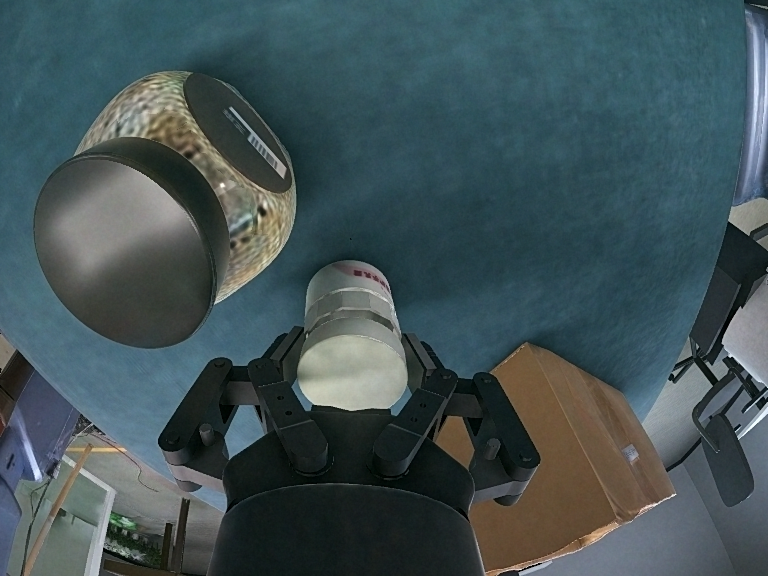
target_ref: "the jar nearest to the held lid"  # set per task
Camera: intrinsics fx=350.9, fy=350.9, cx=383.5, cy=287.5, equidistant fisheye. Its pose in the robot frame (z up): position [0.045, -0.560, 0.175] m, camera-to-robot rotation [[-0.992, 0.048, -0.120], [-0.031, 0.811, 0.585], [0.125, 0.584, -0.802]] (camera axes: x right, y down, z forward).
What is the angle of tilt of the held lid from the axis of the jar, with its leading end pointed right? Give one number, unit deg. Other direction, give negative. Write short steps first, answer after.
Leading end at [353, 360]
10 mm back along its center line: [352, 372]
If it were straight, that would be at [354, 374]
The difference has a component of 1.7 px left
At about 2.02 px/mm, that's 1.7 / 2.02 = 0.8 mm
Its tail end leans asin(0.8 / 10) = 5° that way, so its leading end points right
Answer: +5
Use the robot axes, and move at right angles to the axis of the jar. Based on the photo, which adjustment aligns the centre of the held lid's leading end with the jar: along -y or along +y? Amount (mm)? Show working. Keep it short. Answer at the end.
Move right ≈ 0.3 mm, along [-1.00, -0.03, 0.00]
Move farther from the camera ≈ -4.4 mm, along [-0.03, 1.00, 0.00]
y: 0.3 × -0.03 + -4.4 × 1.0 = -4.4 mm
Answer: -y, 4.4 mm
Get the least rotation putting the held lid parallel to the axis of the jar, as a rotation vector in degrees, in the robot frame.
[-8, -5, 0]
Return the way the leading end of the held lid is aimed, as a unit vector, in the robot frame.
[-0.09, 0.15, -0.99]
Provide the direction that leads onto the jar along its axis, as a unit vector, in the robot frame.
[0.00, 0.00, -1.00]
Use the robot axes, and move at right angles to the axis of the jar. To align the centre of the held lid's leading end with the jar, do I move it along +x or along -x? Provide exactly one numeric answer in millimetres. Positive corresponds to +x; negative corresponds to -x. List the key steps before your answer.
Move right ≈ 0.3 mm, along [-1.00, -0.03, 0.00]
Move farther from the camera ≈ -4.4 mm, along [-0.03, 1.00, 0.00]
x: 0.3 × -1.0 + -4.4 × -0.03 = -0.2 mm
Answer: -0.2
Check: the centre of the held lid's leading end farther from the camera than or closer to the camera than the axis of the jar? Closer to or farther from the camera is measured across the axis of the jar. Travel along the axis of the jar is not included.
Farther
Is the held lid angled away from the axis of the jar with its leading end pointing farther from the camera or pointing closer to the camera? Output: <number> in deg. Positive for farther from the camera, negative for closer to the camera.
+9
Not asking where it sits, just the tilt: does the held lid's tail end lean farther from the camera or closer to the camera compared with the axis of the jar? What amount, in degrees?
Closer, 9 degrees
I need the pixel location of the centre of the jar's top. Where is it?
[352, 345]
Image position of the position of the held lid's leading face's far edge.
[355, 396]
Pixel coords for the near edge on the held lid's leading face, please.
[350, 316]
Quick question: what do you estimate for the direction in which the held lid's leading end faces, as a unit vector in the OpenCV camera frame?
[-0.04, -0.46, 0.89]
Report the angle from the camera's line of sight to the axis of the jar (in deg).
45 degrees
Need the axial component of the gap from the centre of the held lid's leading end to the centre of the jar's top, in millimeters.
6.8 mm
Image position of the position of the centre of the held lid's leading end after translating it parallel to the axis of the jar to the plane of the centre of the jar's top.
[352, 350]
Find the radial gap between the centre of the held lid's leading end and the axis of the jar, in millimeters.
4.4 mm
